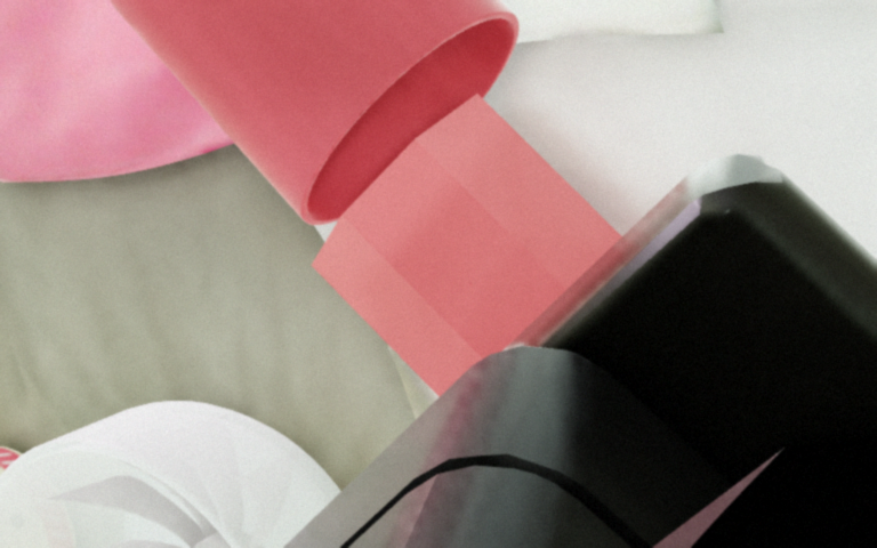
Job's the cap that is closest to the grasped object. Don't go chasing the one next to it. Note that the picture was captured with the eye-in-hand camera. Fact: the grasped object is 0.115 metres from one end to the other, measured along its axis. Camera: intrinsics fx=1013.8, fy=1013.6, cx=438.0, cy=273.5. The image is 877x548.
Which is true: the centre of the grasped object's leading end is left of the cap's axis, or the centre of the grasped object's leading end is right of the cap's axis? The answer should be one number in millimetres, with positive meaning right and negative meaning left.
-5.6
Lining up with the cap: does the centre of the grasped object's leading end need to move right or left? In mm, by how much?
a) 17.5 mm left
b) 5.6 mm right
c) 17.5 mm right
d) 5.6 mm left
b
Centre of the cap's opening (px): (413, 124)
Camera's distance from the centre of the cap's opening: 11.9 cm
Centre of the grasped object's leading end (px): (402, 182)
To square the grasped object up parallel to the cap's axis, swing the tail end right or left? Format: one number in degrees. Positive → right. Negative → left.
-1
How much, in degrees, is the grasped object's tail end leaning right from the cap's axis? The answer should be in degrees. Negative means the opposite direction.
1
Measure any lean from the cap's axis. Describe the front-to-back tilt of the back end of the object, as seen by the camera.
Leaning away from the camera
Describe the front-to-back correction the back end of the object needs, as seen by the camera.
Leaning toward the camera
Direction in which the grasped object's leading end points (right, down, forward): [-0.70, -0.71, 0.08]
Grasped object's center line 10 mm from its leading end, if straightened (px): (460, 245)
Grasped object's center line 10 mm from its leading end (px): (462, 244)
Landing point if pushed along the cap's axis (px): (377, 156)
